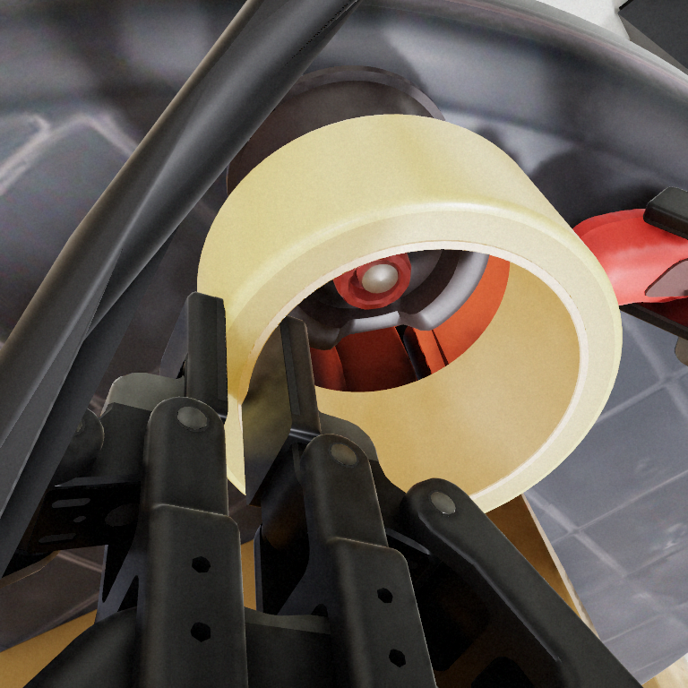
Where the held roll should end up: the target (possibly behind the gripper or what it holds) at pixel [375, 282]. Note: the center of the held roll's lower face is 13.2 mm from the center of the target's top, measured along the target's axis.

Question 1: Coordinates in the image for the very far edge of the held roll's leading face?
x=421, y=406

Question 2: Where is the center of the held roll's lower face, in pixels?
x=376, y=285

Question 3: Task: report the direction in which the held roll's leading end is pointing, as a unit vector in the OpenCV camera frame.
[-0.15, -0.59, 0.80]

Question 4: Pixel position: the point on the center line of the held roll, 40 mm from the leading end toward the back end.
x=408, y=374

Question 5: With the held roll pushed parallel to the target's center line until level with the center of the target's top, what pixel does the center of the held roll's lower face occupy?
x=366, y=257

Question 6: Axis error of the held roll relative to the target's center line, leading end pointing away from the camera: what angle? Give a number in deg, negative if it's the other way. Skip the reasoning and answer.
8

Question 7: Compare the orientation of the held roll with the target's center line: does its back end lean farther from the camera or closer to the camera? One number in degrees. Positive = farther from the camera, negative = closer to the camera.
-8

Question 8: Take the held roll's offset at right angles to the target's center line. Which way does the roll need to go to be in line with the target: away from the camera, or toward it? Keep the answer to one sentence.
It needs to go away from the camera.

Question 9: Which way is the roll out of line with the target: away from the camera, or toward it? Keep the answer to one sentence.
It is out of line toward the camera.

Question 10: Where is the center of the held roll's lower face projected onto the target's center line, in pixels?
x=385, y=310
